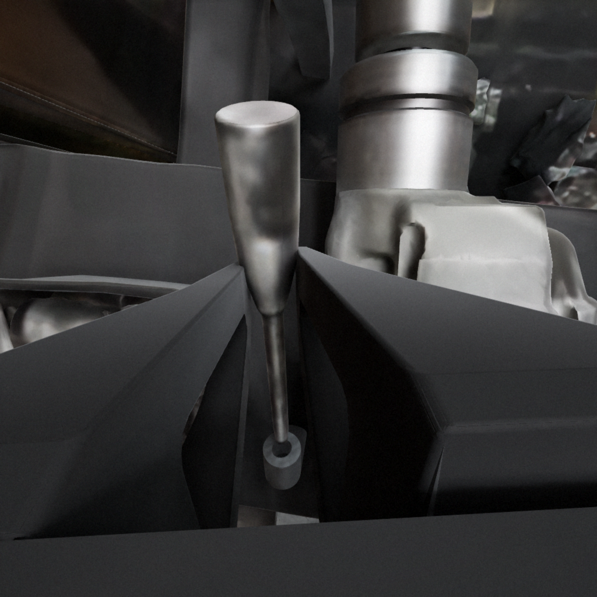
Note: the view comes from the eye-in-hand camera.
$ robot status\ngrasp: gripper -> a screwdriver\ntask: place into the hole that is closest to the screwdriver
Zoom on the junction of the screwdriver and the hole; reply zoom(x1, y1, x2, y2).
zoom(230, 410, 330, 510)
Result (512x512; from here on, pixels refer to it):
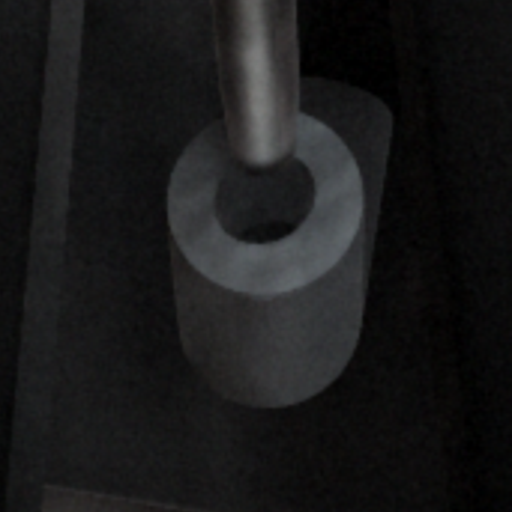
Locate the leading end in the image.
(264, 151)
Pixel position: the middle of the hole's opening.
(265, 197)
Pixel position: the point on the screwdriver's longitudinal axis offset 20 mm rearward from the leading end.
(256, 22)
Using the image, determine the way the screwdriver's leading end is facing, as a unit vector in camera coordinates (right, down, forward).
[0.00, 0.71, 0.70]
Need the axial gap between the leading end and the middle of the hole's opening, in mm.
1.3 mm
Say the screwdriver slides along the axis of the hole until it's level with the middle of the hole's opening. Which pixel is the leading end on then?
(265, 159)
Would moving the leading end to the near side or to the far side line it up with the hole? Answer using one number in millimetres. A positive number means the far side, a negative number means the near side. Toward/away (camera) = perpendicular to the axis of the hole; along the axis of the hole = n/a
-3.0
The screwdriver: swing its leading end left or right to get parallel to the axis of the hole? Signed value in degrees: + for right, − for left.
-1
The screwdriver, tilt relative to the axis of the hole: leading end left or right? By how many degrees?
right, 1 degree
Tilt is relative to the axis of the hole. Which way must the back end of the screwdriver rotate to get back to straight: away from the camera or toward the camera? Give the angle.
Away from the camera, 3°
